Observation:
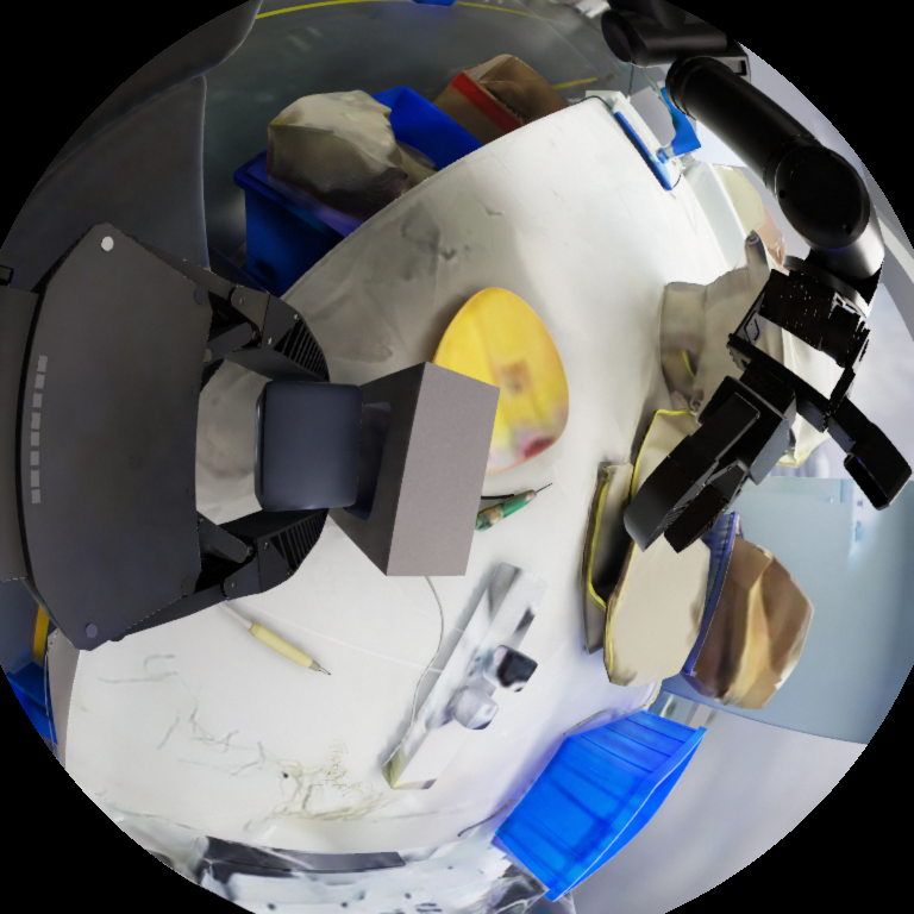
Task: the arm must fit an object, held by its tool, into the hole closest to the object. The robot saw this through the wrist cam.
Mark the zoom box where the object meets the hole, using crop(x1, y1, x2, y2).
crop(190, 320, 480, 610)
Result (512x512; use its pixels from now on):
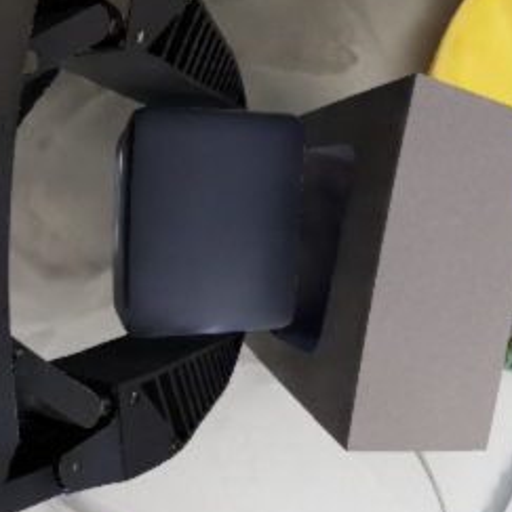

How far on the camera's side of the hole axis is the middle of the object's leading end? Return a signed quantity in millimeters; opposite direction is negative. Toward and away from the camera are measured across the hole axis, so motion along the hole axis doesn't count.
0.2

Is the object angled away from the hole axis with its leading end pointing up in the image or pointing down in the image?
Up

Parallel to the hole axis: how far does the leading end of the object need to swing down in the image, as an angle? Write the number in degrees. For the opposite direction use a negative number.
9.1

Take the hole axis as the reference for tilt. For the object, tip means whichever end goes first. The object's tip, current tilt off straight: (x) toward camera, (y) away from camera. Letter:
y

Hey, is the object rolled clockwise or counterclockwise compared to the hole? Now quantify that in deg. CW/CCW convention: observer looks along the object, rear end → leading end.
Clockwise, 0.9°

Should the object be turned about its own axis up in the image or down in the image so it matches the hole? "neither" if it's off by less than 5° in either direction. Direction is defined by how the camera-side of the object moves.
neither
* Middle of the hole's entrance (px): (305, 245)
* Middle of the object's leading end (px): (273, 221)
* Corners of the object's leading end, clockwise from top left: (254, 126), (311, 112), (300, 340), (247, 303)
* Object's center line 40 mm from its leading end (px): (144, 218)
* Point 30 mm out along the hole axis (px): (212, 228)
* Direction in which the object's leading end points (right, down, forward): [0.80, 0.01, 0.60]
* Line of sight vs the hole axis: 72.0°
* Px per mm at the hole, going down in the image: 3.2
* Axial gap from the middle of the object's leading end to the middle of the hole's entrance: 11.8 mm
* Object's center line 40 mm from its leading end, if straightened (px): (145, 196)
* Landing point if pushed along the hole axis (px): (308, 228)
